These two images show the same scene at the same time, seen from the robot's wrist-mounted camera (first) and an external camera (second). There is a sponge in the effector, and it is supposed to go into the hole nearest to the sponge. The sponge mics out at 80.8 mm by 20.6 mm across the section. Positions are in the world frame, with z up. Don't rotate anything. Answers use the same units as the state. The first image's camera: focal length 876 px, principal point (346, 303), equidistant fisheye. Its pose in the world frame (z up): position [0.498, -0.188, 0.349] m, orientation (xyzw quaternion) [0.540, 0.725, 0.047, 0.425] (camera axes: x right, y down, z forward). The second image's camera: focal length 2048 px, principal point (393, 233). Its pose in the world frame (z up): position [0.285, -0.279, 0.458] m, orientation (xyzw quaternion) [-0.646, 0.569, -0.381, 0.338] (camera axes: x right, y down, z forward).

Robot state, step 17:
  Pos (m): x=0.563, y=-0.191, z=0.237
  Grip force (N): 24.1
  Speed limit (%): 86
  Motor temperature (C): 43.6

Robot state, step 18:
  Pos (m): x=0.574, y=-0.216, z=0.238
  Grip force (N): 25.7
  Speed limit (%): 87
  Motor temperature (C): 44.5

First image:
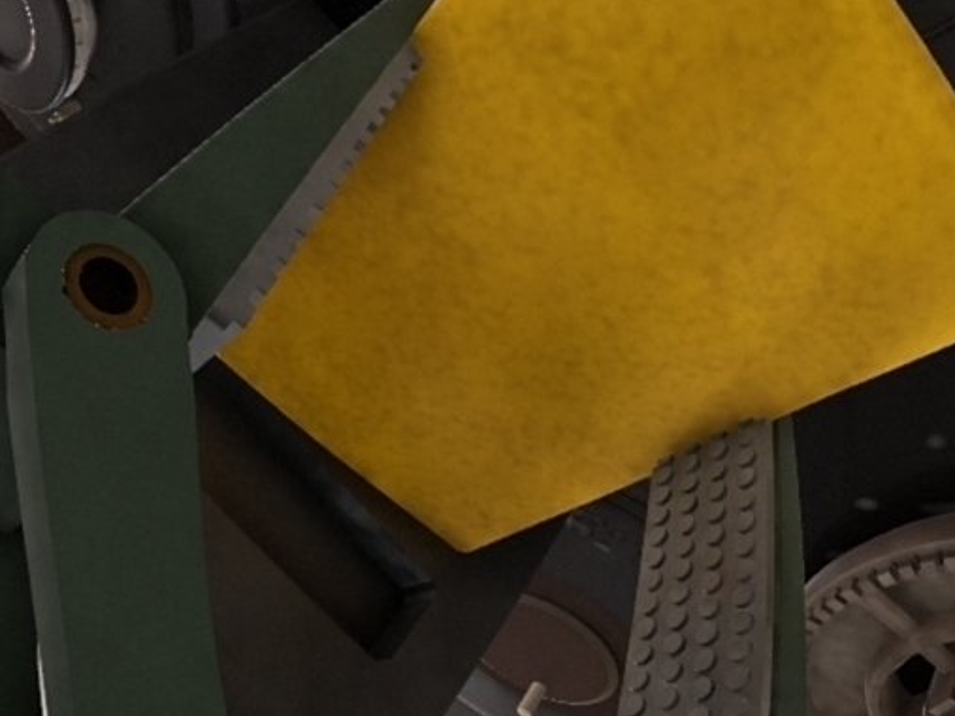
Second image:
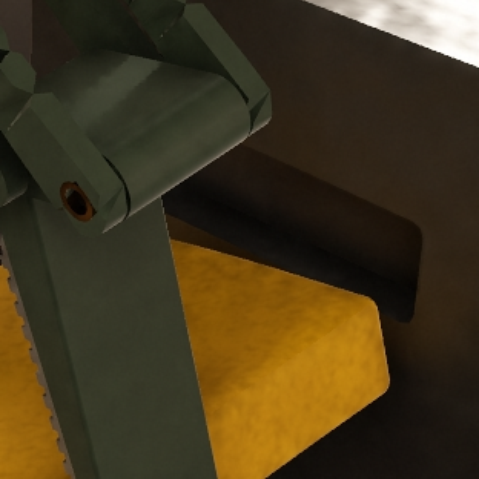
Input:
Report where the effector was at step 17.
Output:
x=0.563, y=-0.191, z=0.237

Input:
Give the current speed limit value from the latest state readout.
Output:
87%

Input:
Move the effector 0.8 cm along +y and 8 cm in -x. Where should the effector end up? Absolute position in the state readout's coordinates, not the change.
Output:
x=0.494, y=-0.208, z=0.238

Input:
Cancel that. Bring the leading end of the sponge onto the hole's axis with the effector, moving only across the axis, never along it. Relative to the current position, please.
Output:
x=0.001, y=0.001, z=0.019
